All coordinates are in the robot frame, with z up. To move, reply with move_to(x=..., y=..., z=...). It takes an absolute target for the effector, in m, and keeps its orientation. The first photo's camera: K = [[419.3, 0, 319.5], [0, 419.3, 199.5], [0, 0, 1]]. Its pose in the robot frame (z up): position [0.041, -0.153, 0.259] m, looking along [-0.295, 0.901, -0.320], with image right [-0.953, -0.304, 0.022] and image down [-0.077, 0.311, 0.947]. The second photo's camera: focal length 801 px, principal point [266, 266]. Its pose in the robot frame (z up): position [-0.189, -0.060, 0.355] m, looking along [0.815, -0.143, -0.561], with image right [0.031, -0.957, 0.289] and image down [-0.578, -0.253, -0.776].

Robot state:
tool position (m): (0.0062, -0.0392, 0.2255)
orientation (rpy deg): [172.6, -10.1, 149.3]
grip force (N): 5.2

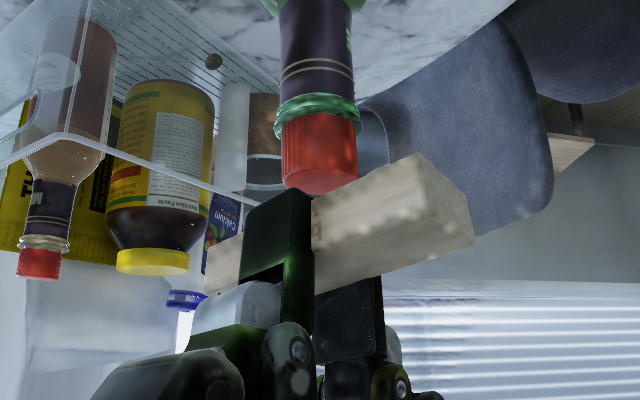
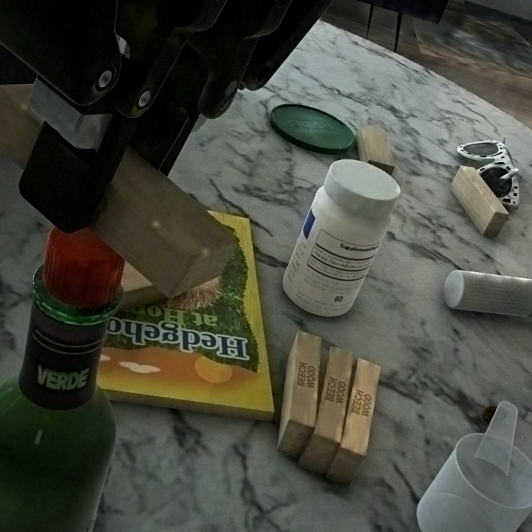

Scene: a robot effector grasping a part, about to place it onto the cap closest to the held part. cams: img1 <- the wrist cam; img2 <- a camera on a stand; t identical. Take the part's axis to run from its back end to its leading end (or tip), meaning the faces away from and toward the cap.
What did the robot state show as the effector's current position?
(0.0062, -0.0392, 0.2255)
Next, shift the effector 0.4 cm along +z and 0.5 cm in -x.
move_to(x=0.0012, y=-0.0392, z=0.2295)
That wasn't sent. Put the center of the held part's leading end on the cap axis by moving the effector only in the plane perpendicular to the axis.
move_to(x=0.0064, y=-0.0387, z=0.2255)
